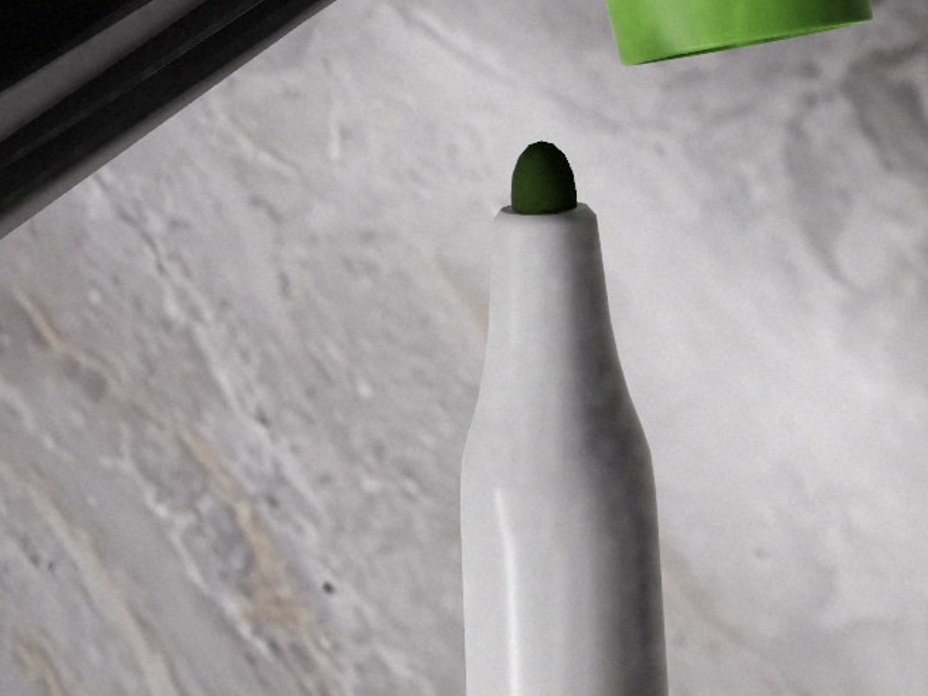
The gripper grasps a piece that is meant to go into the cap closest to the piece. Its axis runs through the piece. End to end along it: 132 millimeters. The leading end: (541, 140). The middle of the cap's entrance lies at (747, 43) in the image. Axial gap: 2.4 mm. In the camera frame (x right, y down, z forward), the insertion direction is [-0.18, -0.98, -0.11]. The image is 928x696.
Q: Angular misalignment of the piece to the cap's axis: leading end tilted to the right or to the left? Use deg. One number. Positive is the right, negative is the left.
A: 8
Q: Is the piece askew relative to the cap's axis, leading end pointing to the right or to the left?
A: right
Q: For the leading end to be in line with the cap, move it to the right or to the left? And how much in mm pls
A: 9.0 mm right
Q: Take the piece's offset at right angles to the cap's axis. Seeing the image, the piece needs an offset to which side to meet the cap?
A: The right
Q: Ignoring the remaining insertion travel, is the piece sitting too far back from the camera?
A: No.
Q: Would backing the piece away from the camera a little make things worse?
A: No
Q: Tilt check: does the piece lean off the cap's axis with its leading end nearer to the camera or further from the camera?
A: nearer
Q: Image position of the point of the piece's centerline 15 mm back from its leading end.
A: (559, 508)
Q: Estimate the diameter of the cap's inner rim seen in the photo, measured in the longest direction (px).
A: 225
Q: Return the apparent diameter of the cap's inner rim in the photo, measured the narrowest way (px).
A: 5
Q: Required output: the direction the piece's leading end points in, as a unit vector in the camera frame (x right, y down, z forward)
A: [-0.04, -0.97, -0.22]
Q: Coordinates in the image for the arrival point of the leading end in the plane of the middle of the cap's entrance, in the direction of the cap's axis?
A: (529, 79)
